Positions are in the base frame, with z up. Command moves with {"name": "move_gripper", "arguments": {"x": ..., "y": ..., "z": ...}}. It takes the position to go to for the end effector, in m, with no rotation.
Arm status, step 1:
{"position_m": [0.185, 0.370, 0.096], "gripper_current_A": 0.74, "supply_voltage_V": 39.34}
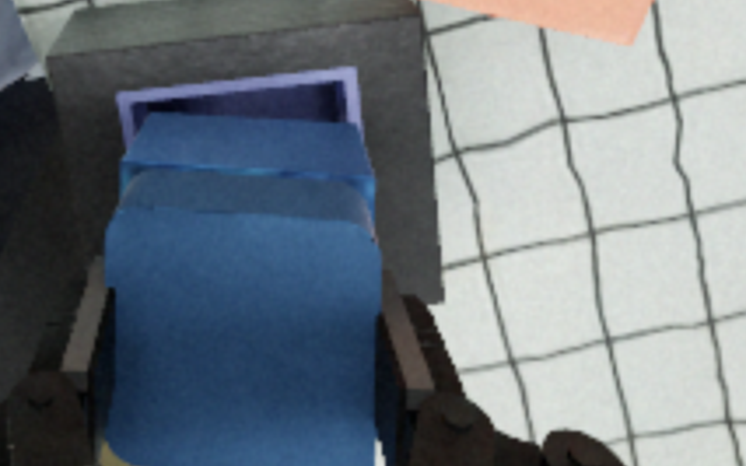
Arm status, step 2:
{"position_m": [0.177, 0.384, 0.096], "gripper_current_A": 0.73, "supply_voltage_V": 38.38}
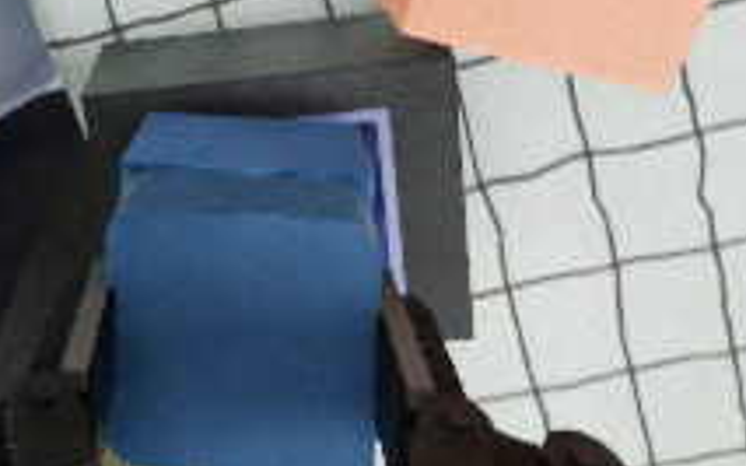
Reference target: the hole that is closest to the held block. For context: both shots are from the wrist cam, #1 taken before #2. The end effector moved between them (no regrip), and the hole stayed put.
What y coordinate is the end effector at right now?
0.384

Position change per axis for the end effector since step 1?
[-0.008, 0.014, 0.000]
